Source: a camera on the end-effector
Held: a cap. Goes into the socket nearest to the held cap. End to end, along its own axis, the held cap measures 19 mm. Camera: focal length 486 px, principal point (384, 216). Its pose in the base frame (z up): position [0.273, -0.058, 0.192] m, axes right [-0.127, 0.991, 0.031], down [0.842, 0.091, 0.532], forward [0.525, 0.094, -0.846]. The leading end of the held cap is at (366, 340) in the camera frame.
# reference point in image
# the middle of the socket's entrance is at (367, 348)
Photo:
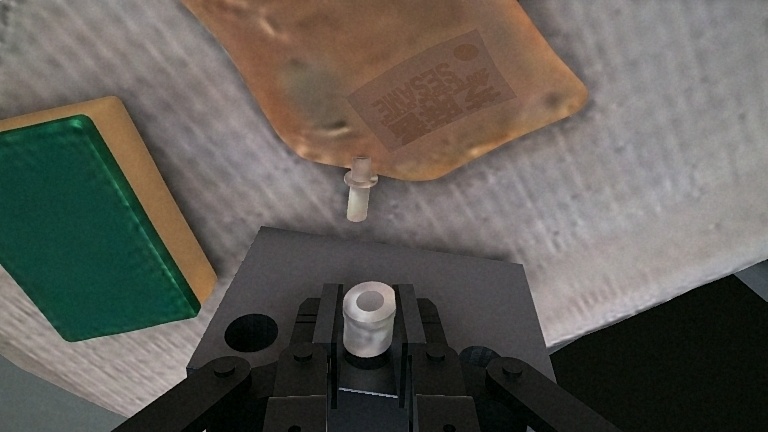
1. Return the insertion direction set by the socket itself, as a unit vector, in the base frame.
[1.00, 0.00, 0.00]
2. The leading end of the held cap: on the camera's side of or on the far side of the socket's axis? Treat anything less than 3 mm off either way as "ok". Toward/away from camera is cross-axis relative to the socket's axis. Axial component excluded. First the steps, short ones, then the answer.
Leading end at (366, 340), socket at (367, 348)
Gap along the axis ≈ 8.1 mm
Pushed straight in, it lands at (364, 356)
Its miss has a component of 8.4 px towards the camera
Scale that way ≈ 2.19 px/mm
Offset = 8.4 / 2.19 = 3.8 mm
Answer: camera's side
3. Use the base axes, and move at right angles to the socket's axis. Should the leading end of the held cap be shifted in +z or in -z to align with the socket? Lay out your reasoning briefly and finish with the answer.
Move right ≈ 0.6 mm, along [0.00, 0.99, 0.12]
Move away from the camera ≈ 3.8 mm, along [0.00, 0.12, -0.99]
z: 0.6 × 0.12 + 3.8 × -0.99 = -3.7 mm
Answer: -z
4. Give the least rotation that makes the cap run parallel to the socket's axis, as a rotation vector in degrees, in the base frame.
[0, -1, -3]
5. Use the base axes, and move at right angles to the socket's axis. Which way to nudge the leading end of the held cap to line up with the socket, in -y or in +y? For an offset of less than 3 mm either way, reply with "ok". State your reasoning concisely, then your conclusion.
Move right ≈ 0.6 mm, along [0.00, 0.99, 0.12]
Move away from the camera ≈ 3.8 mm, along [0.00, 0.12, -0.99]
y: 0.6 × 0.99 + 3.8 × 0.12 = 1.0 mm
Answer: ok
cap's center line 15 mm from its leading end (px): (369, 308)
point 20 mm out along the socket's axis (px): (373, 306)
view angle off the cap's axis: 42°
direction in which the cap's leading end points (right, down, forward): [-0.07, 0.83, 0.55]
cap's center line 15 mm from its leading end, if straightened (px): (371, 307)
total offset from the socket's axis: 3.9 mm
